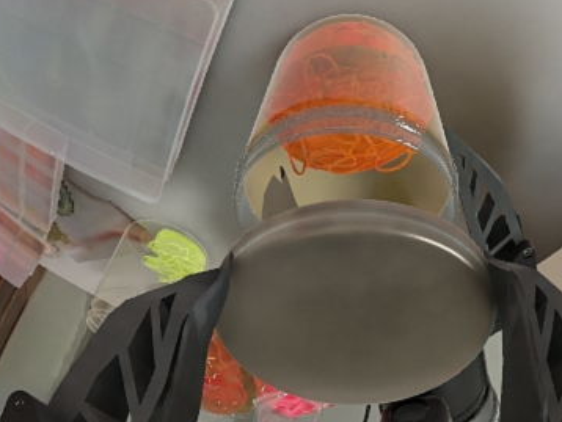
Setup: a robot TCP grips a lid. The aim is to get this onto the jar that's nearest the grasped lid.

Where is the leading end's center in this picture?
(353, 314)
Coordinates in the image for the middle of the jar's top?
(344, 221)
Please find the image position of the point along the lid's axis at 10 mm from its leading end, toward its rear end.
(353, 339)
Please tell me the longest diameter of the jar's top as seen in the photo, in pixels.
227 px
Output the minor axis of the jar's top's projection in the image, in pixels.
152 px
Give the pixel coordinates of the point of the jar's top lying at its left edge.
(233, 215)
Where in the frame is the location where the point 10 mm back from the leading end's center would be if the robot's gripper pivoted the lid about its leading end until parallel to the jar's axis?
(352, 344)
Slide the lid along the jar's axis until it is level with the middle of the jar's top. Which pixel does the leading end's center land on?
(356, 223)
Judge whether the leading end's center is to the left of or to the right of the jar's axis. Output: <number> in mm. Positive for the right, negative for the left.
4
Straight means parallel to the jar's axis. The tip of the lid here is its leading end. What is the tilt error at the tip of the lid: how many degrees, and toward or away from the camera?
15° away from the camera
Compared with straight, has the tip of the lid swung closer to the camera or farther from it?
farther
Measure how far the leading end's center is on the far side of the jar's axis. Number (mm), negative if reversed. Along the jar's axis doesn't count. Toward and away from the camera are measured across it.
1
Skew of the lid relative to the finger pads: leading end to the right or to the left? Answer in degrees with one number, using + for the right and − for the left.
0
